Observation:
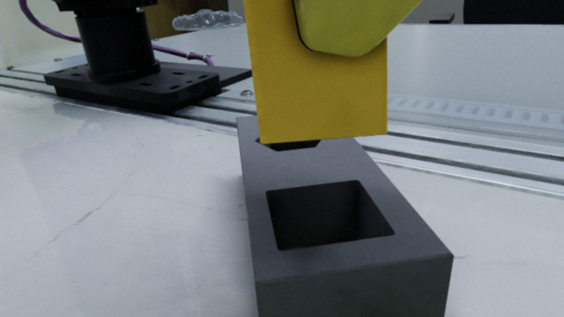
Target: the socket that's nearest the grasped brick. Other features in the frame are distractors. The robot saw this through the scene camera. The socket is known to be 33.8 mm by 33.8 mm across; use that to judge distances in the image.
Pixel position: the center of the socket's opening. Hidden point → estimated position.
(323, 210)
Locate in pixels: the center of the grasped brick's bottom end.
(320, 123)
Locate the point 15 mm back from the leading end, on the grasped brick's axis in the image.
(316, 70)
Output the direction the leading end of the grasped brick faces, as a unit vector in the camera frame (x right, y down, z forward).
[0.09, 0.94, 0.34]
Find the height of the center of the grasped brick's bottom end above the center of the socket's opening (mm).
29.2 mm
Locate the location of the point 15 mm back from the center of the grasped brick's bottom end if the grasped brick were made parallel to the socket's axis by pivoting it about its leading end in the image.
(319, 70)
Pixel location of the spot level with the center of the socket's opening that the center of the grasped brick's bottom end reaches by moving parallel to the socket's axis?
(321, 209)
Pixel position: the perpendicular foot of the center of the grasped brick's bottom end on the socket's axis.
(322, 123)
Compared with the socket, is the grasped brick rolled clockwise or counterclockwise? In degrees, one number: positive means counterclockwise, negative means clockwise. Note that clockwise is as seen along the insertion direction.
-10
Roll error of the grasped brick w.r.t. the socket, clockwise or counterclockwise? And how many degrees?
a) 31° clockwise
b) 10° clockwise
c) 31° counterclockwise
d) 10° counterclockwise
b
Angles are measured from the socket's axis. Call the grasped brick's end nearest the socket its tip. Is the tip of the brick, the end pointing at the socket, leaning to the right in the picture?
Yes
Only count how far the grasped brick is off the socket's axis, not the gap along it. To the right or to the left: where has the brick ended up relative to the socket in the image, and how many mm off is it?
To the left, 0.6 mm
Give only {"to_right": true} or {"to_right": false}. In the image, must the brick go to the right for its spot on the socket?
{"to_right": true}
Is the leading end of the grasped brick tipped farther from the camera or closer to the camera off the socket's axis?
closer
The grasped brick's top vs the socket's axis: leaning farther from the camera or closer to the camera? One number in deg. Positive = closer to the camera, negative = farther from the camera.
-5
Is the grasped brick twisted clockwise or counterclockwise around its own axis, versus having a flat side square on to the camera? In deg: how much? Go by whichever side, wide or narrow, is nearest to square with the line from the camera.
counterclockwise, 2°
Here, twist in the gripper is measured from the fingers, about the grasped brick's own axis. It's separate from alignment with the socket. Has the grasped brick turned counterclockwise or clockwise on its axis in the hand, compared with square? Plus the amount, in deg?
clockwise, 10°
